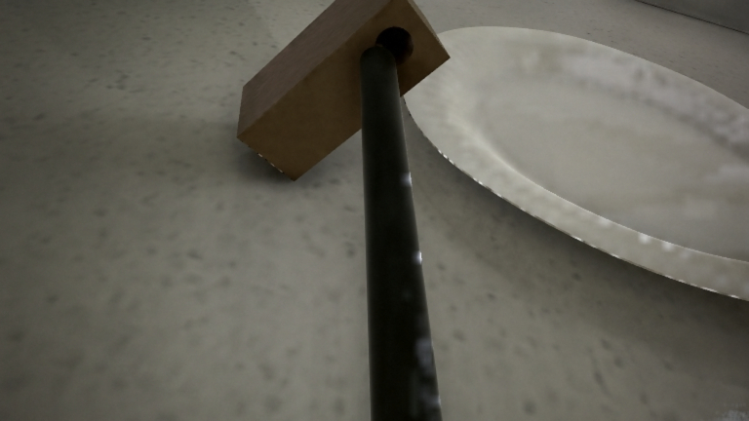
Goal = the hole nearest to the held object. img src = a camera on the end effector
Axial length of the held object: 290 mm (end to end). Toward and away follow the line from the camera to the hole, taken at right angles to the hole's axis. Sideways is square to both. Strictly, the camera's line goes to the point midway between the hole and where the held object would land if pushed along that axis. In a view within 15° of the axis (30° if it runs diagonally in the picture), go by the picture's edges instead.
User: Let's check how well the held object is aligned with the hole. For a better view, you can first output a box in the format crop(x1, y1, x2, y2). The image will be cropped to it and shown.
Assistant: crop(340, 0, 470, 130)
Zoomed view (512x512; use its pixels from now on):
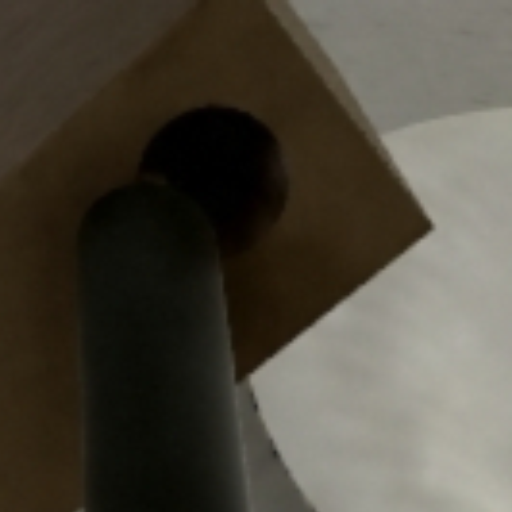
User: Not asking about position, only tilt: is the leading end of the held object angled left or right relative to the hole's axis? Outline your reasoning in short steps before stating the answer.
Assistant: Leading end at (146,246)
20 mm back along its center line: (156,408)
If it were straight, that would be at (194,386)
The difference has a component of 43.2 px left
At about 16.21 px/mm, that's 43.2 / 16.21 = 2.7 mm
Its tail end leans asin(2.7 / 20) = 8° that way, so its leading end points right
Answer: right
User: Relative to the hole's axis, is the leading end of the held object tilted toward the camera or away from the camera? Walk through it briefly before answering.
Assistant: Leading end at (146,246)
20 mm back along its center line: (156,408)
If it were straight, that would be at (194,386)
The difference has a component of 8.2 px away from the camera
At about 14.23 px/mm, that's 8.2 / 14.23 = 0.6 mm
Its tail end leans asin(0.6 / 20) = 2° that way, so its leading end points toward the camera
Answer: toward
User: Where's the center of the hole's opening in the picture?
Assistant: (212,185)
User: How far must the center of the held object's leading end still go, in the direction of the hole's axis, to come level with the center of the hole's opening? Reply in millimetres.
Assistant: 2.9 mm
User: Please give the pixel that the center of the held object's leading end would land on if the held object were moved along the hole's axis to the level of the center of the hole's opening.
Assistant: (140,228)
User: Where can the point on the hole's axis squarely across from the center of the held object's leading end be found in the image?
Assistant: (220,202)
